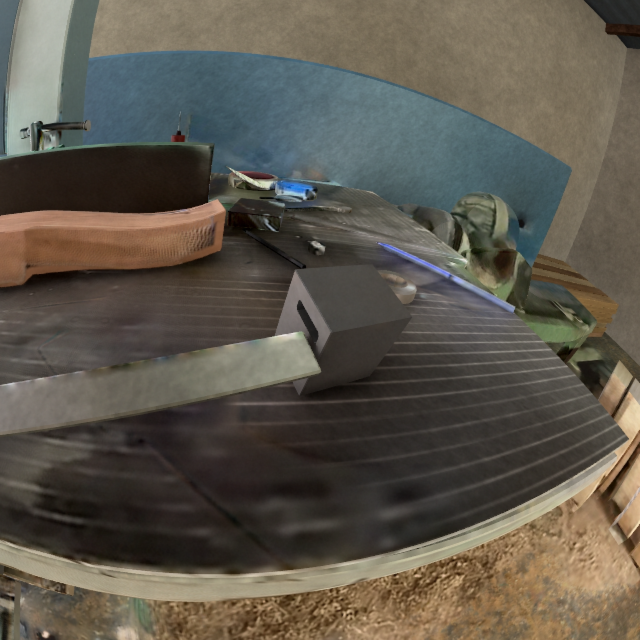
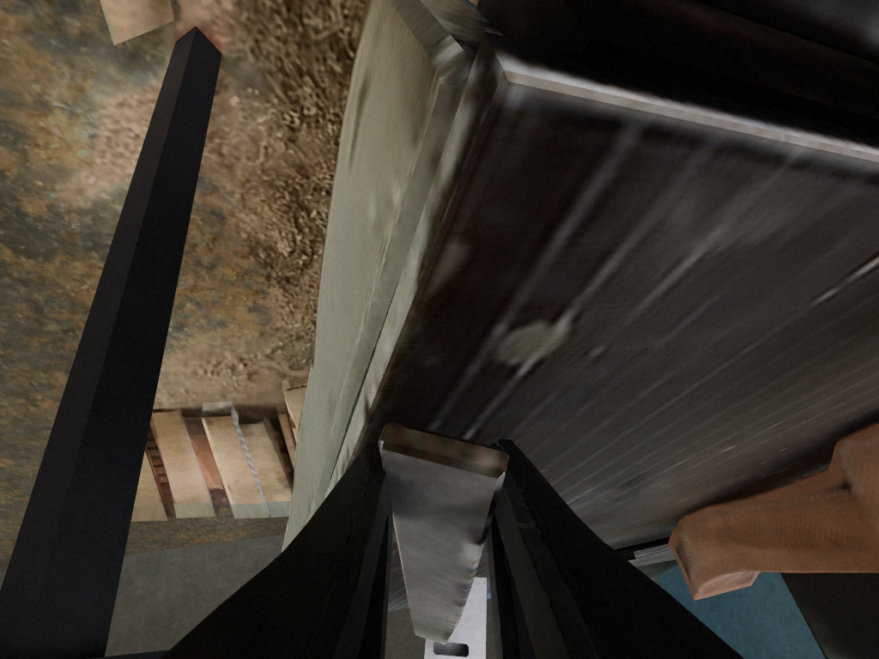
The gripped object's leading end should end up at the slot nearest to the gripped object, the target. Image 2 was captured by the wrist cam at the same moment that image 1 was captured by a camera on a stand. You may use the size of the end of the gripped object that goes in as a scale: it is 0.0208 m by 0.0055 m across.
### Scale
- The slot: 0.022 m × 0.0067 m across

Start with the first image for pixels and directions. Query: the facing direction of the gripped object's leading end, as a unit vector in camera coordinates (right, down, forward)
[0.88, -0.18, 0.43]
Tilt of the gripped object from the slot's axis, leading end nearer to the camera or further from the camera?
nearer
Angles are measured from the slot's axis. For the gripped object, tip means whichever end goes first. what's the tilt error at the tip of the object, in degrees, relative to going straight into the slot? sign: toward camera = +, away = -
+4°
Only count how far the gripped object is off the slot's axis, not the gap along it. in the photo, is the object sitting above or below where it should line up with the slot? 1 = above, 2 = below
2
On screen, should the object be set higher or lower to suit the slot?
higher
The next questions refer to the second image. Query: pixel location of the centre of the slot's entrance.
(450, 649)
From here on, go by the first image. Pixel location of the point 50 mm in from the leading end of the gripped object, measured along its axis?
(198, 379)
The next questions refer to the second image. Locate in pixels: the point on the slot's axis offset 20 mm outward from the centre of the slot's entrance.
(451, 649)
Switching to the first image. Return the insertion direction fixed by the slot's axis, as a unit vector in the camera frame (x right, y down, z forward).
[0.86, -0.14, 0.49]
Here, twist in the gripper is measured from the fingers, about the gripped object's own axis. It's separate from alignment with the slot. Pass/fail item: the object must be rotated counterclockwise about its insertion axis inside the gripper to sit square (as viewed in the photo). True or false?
True
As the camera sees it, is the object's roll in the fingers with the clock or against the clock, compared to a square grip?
with the clock
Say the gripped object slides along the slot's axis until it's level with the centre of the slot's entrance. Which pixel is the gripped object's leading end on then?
(315, 352)
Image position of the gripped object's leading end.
(312, 352)
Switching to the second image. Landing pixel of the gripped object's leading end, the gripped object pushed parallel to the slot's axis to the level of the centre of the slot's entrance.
(430, 635)
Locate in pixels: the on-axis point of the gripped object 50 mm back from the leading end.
(430, 625)
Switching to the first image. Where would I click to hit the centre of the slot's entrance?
(307, 320)
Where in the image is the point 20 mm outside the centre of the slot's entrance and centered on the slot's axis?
(265, 327)
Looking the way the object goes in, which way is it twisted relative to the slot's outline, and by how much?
Clockwise, 11°
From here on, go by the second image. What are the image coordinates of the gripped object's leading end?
(430, 635)
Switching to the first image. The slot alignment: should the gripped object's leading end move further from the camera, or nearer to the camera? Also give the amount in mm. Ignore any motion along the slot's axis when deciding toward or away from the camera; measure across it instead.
further, 2.3 mm
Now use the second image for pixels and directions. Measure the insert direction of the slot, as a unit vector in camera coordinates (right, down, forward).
[0.00, 0.56, 0.83]
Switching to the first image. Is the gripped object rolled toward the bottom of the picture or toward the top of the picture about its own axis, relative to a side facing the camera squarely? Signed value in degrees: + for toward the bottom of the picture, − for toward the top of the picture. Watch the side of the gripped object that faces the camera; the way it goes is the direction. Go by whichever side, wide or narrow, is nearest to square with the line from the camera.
-19
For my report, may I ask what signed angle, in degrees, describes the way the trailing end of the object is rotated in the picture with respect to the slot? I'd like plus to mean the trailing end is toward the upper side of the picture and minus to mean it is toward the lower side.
-2°
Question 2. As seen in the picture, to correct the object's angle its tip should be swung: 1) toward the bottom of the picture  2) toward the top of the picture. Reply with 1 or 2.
1
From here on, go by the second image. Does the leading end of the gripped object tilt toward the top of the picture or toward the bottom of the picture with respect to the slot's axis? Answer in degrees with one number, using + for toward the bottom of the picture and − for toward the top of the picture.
4
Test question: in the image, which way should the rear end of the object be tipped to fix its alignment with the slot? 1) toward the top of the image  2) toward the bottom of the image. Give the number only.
2
